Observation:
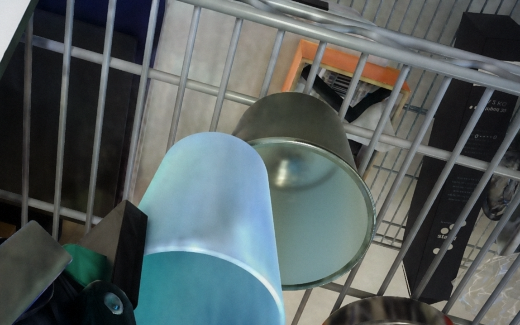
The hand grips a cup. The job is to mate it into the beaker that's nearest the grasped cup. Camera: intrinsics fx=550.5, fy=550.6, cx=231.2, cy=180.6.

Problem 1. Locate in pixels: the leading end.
[214, 177]

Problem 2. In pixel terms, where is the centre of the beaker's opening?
[280, 222]

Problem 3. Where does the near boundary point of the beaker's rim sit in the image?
[300, 145]

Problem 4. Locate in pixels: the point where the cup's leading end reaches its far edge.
[207, 218]

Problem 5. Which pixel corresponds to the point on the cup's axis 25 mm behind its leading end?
[207, 220]

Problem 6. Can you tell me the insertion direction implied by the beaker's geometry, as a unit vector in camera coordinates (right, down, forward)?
[0.14, -0.53, 0.84]

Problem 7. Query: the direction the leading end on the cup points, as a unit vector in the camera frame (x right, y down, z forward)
[0.07, -0.58, 0.81]

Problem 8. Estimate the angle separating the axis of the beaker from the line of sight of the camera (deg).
36°

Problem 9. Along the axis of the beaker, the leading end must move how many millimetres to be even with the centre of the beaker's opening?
10.6 mm

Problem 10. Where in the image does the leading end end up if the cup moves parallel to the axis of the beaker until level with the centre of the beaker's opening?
[218, 162]

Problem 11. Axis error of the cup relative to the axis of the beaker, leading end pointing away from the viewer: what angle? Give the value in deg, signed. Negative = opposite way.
-2

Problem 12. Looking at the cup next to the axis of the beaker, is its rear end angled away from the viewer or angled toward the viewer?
Away

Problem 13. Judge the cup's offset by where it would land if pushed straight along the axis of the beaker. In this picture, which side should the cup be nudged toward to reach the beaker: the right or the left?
It should be nudged toward the right.

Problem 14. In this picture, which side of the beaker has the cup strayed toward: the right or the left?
It has strayed toward the left.

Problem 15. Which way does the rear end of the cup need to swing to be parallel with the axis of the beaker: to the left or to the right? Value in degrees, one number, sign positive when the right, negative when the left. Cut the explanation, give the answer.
-5

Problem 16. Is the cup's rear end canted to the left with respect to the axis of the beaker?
No

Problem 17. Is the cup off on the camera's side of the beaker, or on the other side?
the camera's side

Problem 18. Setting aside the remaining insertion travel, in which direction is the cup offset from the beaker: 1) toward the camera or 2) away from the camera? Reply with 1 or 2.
1
